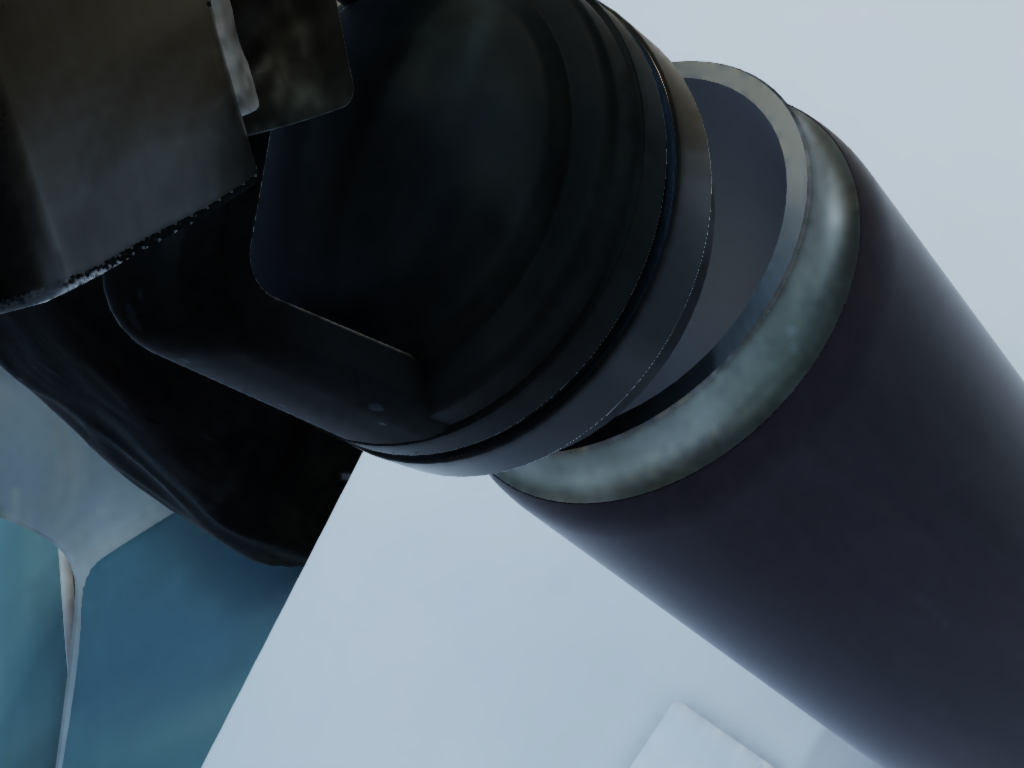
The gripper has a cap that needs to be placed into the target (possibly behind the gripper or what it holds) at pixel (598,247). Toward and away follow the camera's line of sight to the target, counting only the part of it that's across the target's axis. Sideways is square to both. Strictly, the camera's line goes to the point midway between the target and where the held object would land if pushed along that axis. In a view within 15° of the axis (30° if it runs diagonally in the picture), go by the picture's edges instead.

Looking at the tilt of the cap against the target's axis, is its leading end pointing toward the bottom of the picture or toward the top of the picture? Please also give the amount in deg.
up, 8°
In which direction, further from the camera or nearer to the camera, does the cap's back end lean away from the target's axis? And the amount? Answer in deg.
nearer, 11°
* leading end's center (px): [524, 254]
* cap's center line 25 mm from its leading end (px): [429, 200]
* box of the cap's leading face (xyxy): [360, 56, 714, 462]
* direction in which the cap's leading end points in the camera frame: [0.57, 0.26, 0.78]
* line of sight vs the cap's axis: 41°
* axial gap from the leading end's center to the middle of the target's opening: 13.4 mm
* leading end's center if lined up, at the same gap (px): [555, 204]
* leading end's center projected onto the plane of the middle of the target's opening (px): [568, 296]
